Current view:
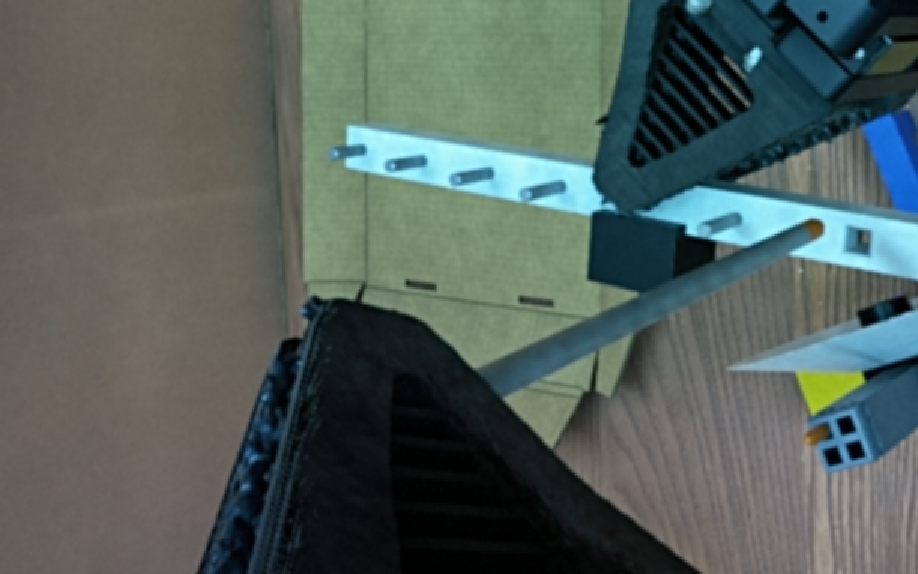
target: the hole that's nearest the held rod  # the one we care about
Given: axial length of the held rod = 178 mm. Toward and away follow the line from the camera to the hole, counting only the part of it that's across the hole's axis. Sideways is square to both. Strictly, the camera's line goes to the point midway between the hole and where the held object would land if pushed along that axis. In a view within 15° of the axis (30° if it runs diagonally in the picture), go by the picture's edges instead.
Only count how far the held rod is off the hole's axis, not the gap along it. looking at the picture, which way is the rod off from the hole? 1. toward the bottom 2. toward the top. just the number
2
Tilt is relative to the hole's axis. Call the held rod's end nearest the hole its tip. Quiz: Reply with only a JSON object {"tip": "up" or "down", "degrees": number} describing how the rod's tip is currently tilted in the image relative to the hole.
{"tip": "up", "degrees": 2}
